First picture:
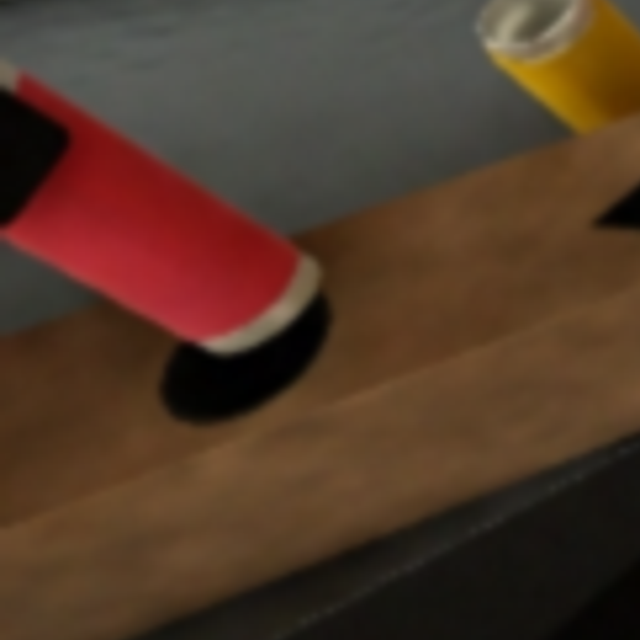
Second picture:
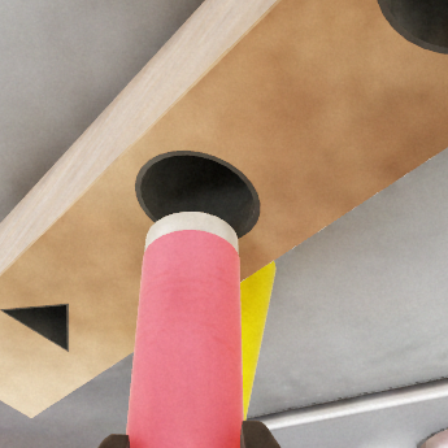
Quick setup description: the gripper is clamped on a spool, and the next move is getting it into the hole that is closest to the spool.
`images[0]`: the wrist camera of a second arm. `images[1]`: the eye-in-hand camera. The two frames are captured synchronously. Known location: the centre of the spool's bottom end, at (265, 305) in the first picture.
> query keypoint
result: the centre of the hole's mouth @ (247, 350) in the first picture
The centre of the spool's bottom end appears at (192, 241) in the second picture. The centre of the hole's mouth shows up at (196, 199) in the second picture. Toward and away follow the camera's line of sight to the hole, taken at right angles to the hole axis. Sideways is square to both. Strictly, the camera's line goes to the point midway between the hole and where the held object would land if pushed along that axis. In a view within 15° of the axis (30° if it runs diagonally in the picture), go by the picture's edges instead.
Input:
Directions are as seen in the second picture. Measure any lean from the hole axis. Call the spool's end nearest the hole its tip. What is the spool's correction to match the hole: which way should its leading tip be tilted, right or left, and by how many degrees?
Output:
Right, 12 degrees
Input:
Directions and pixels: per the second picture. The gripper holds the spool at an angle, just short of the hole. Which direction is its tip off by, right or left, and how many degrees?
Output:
Left, 12 degrees
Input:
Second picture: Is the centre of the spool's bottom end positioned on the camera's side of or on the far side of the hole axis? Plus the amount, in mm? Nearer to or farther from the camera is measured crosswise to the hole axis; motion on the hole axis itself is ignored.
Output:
6.2 mm to the far side
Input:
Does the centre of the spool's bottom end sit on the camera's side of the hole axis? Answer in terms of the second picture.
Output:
No
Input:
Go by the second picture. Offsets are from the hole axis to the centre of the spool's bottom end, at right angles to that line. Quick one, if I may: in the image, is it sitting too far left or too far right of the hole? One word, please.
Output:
right
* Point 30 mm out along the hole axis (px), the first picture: (98, 275)
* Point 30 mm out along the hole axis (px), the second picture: (152, 334)
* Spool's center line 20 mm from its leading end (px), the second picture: (188, 334)
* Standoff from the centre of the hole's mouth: 4.5 mm
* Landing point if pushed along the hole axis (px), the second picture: (197, 223)
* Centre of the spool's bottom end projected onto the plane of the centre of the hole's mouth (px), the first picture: (285, 316)
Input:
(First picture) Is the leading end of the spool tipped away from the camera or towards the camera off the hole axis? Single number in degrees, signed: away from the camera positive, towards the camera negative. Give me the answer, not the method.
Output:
-12
